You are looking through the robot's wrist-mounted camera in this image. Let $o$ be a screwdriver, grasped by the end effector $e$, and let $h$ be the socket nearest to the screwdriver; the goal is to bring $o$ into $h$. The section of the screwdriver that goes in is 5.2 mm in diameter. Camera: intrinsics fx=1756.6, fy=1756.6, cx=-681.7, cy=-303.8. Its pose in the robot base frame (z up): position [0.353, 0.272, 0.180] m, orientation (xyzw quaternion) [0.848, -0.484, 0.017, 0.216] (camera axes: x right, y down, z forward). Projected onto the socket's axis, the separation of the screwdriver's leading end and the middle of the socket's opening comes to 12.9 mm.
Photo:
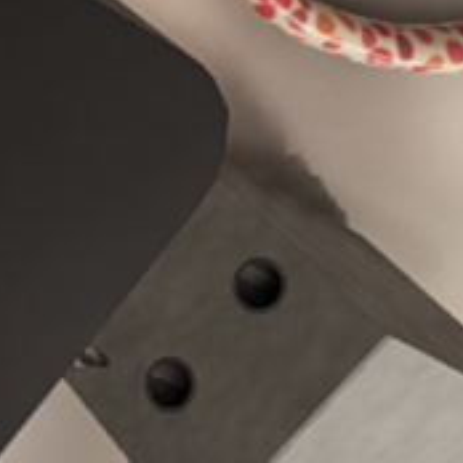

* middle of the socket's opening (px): (170, 384)
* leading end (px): (105, 362)
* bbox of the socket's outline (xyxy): [149, 361, 191, 408]
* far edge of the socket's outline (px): (150, 375)
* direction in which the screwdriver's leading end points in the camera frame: [0.81, 0.44, 0.38]
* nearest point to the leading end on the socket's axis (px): (108, 356)
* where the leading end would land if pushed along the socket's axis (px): (167, 390)
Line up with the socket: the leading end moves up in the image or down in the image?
up
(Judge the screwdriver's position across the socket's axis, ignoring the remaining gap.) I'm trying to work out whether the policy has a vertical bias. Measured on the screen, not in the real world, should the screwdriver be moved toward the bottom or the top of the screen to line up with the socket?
Top
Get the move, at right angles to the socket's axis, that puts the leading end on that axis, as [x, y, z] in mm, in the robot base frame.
[0.8, 0.0, -0.2]
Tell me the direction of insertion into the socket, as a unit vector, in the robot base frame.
[0.00, -1.00, 0.00]
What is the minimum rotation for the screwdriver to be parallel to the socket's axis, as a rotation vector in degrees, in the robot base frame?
[0, 0, 0]
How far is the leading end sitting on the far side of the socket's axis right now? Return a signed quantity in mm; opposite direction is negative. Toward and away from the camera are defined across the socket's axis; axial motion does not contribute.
0
